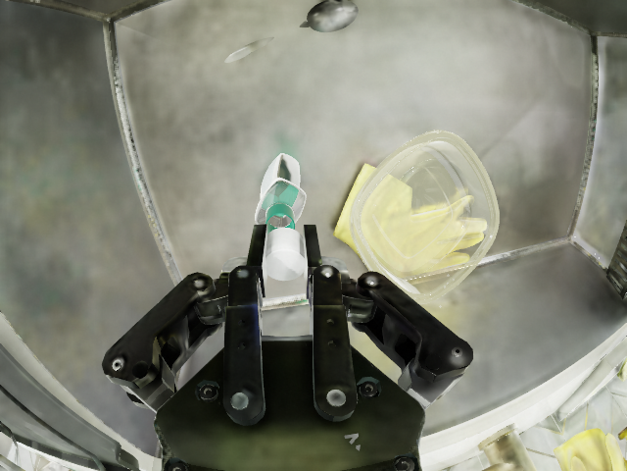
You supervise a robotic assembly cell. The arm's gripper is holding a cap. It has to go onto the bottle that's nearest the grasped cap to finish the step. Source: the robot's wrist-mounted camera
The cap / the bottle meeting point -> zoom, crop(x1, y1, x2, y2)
crop(230, 170, 330, 270)
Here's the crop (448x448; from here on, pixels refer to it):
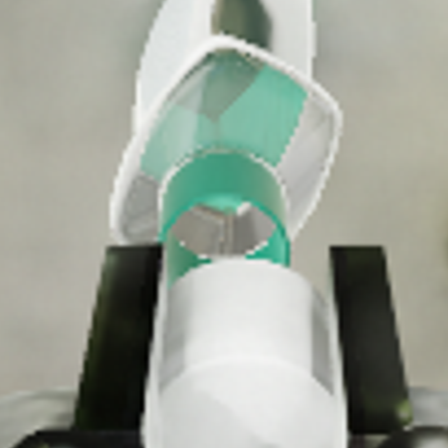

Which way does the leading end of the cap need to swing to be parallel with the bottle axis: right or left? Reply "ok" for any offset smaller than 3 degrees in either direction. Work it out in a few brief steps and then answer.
Leading end at [241, 331]
10 mm back along its center line: [242, 383]
If it were straight, that would be at [243, 373]
The difference has a component of 0.5 px left
At about 8.31 px/mm, that's 0.5 / 8.31 = 0.1 mm
Its back end leans asin(0.1 / 10) = 1° that way, so its leading end points right
Final answer: ok

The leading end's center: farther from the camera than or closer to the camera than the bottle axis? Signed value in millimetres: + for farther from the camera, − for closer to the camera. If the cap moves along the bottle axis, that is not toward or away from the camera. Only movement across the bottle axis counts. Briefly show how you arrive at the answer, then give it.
Leading end at [241, 331], bottle at [223, 255]
Gap along the axis ≈ 31.1 mm
Pushed straight on, it lands at [237, 226]
Its miss has a component of 28.7 px closer to the camera
Scale that way ≈ 6.02 px/mm
Offset = 28.7 / 6.02 = 4.8 mm
Final answer: -4.8

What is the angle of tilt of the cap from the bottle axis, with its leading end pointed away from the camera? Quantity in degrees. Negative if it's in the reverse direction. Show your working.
If it were straight, the cap would be seen about 30° from end-on
It's seen about 39° from end-on
Its back end leans 39 - 30 = 9° farther from the camera, so its leading end points closer to the camera
Final answer: -9

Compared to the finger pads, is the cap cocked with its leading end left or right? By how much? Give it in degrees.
0 degrees

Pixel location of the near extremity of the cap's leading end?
[239, 257]

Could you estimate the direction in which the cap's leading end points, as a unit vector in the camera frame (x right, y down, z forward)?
[-0.10, -0.60, 0.79]

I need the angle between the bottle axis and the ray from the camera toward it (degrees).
27

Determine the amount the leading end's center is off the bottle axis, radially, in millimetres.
5.3
